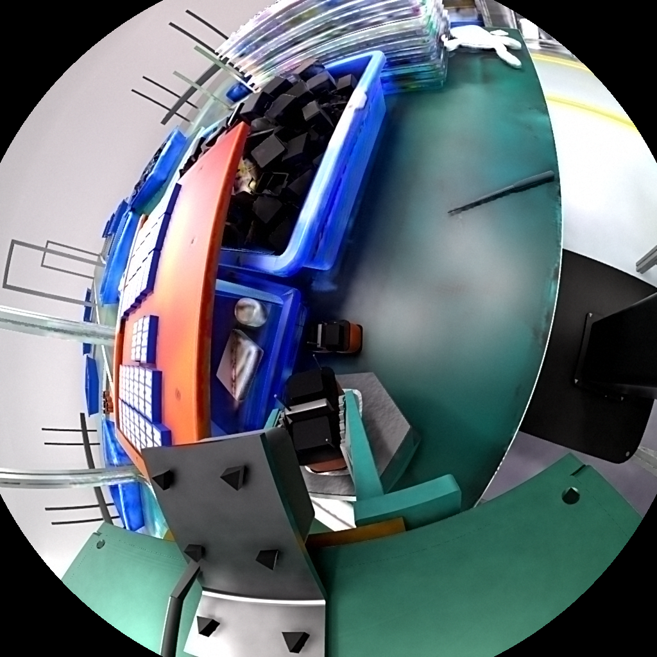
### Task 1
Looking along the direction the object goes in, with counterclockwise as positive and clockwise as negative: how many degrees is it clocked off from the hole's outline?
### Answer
15°

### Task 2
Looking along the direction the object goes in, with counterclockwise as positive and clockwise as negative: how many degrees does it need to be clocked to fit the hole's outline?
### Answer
-15°

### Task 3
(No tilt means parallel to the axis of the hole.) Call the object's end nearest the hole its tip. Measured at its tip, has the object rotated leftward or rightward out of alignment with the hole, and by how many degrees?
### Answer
Leftward, 3°

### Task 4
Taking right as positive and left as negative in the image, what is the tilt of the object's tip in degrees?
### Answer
-3°

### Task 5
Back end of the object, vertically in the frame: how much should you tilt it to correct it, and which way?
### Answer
3°, up

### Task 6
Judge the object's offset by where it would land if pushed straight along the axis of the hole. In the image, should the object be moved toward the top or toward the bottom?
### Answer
Top

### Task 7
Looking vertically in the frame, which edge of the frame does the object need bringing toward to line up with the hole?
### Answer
The top edge
